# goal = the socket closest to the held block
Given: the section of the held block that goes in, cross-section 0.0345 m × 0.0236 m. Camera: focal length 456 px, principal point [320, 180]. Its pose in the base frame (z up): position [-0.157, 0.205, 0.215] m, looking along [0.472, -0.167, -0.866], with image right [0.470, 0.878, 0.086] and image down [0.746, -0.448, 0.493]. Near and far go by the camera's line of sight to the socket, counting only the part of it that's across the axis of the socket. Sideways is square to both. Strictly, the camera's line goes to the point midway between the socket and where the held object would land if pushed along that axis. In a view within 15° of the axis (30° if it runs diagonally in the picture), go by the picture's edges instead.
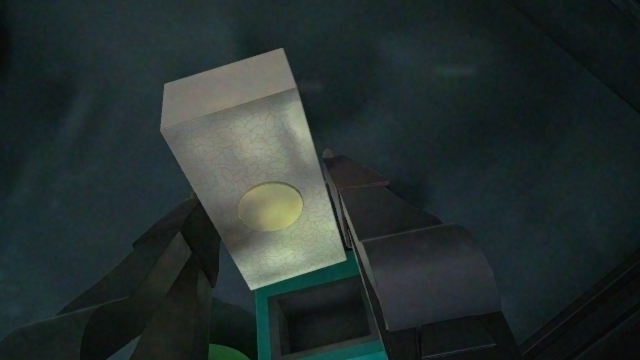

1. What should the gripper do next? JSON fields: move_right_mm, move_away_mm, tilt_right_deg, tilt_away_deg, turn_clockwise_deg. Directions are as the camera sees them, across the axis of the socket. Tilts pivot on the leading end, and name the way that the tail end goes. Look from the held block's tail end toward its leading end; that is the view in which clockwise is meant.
{"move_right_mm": -0.1, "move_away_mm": -8.8, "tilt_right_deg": 0, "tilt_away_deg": -2, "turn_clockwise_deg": 5}

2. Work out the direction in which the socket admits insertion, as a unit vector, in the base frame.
[0.94, -0.24, -0.24]

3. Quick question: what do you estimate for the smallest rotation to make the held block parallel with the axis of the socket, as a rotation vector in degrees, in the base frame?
[0, 2, 0]

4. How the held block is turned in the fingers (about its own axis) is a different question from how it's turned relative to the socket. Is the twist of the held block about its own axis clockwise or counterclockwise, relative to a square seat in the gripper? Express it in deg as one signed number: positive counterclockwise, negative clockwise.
5.8

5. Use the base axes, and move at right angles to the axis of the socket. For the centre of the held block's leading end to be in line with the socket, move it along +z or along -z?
+z

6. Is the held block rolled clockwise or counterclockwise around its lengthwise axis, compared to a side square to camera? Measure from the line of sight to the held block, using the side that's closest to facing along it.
Clockwise
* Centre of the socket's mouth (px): [321, 316]
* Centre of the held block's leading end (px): [293, 249]
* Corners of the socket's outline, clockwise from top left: [276, 300], [358, 280], [371, 334], [281, 356]
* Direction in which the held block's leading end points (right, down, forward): [0.21, 0.71, 0.67]
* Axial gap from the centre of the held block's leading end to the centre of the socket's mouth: 34.6 mm
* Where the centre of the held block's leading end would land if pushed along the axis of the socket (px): [314, 298]
